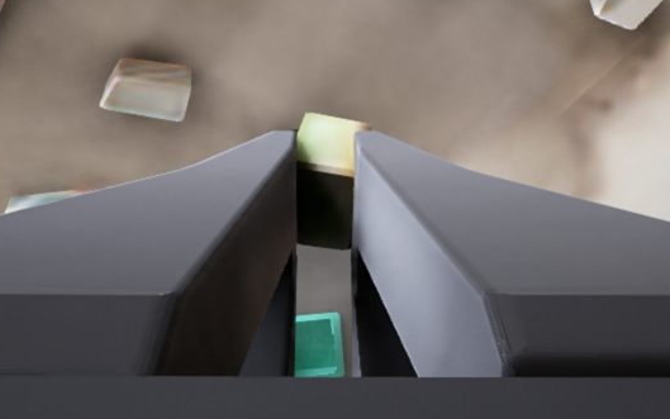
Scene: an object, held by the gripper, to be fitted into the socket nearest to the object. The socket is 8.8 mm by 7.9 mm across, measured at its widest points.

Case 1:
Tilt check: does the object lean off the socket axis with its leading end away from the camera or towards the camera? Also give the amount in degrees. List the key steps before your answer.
Leading end at [329, 223]
10 mm back along its center line: [330, 159]
If it were straight, that would be at [320, 147]
The difference has a component of 10.7 px towards the camera
At about 5.54 px/mm, that's 10.7 / 5.54 = 1.9 mm
Its rear end leans asin(1.9 / 10) = 11° that way, so its leading end points away from the camera
So: away, 11 deg
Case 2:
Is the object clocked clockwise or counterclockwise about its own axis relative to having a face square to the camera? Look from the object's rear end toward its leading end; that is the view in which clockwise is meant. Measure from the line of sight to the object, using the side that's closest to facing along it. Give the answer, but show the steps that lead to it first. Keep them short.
Across its leading end, its midline runs from [300, 218] to [358, 227]
Square to the camera, that would run from [300, 222] to [358, 223]
So it's rolled about 11° clockwise
So: clockwise
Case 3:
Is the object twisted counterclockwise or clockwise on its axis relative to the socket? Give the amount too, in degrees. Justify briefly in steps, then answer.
Across its leading end, its midline runs from [300, 218] to [358, 227]
Matched to the socket, that would run from [300, 224] to [358, 221]
So it's rolled about 15° clockwise
So: clockwise, 15 deg
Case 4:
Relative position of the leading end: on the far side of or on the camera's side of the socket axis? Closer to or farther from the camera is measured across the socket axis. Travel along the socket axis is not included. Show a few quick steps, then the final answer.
Leading end at [329, 223], socket at [298, 348]
Gap along the axis ≈ 12.5 mm
Pushed straight in, it lands at [339, 308]
Its miss has a component of 34.2 px away from the camera
Scale that way ≈ 6.17 px/mm
Offset = 34.2 / 6.17 = 5.5 mm
So: far side
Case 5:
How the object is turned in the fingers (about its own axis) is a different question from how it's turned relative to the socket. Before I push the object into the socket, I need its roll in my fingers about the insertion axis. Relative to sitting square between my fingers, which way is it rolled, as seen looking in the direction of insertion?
Clockwise
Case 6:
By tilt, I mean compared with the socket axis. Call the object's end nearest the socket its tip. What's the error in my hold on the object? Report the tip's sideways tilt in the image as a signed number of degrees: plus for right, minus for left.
-5°
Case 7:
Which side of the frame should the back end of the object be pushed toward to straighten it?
Left
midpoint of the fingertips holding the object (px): [324, 188]
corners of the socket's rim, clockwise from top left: [263, 324], [332, 317], [336, 373], [263, 381]
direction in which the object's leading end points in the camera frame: [-0.02, 0.71, 0.70]
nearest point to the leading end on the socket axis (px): [285, 262]
